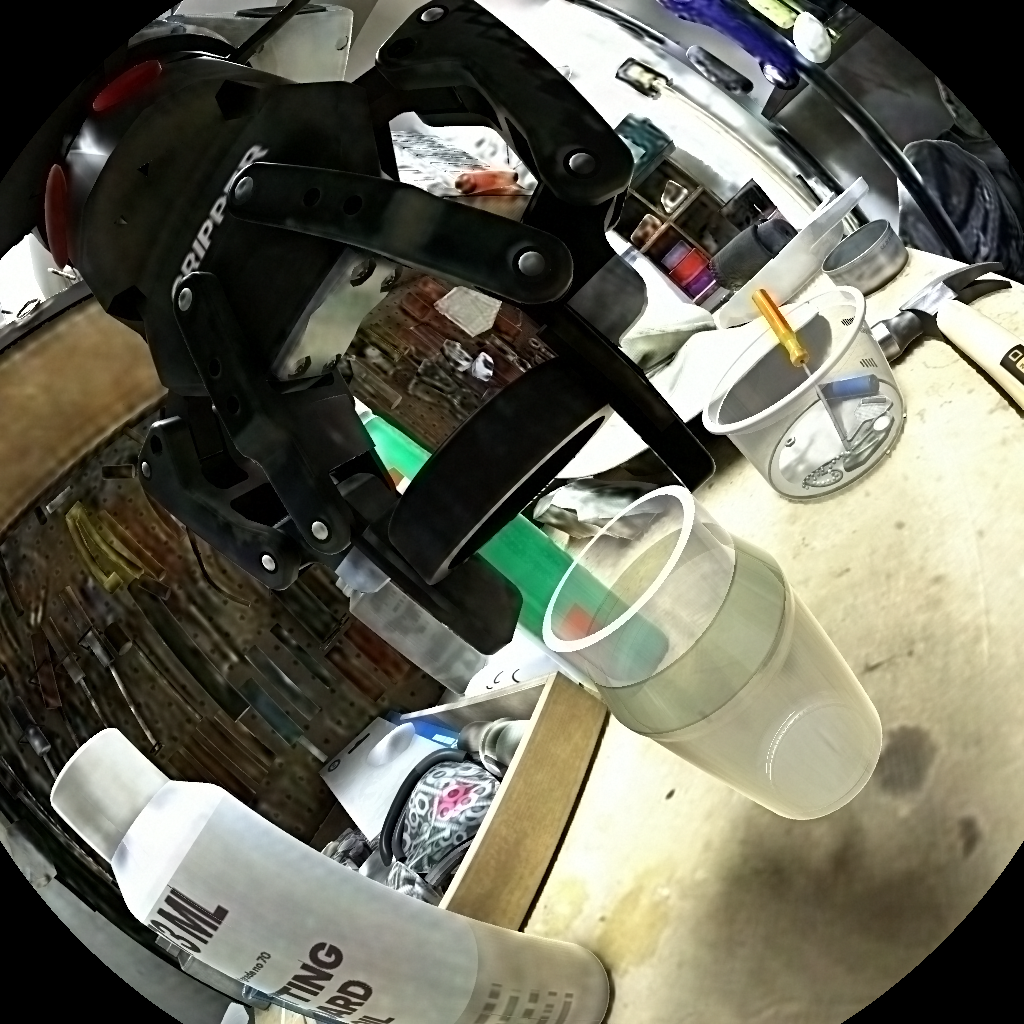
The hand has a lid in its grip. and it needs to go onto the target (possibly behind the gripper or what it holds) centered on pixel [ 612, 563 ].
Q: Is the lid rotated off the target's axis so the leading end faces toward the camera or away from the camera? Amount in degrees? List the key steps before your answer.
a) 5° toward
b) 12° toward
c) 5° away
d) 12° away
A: If it were straight, the lid would be seen about 83° from end-on
It's seen about 95° from end-on
Its rear end leans 95 - 83 = 12° away from the camera, so its leading end points toward the camera
Answer: b

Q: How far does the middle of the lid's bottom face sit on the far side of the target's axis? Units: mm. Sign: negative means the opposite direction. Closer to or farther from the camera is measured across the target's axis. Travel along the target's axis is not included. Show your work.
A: Leading end at (528, 494), target at (612, 563)
Gap along the axis ≈ 20.9 mm
Pushed straight on, it lands at (606, 563)
Its miss has a component of 5.4 px away from the camera
Scale that way ≈ 1.89 px/mm
Offset = 5.4 / 1.89 = 2.9 mm
Answer: +2.9
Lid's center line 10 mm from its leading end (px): (491, 457)
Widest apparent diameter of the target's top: 210 px
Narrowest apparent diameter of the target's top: 82 px
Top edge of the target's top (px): (679, 484)
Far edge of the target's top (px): (588, 542)
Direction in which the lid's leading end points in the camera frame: [0.69, 0.72, -0.08]
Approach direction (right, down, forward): [0.75, 0.65, 0.13]
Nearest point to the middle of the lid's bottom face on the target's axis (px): (532, 492)
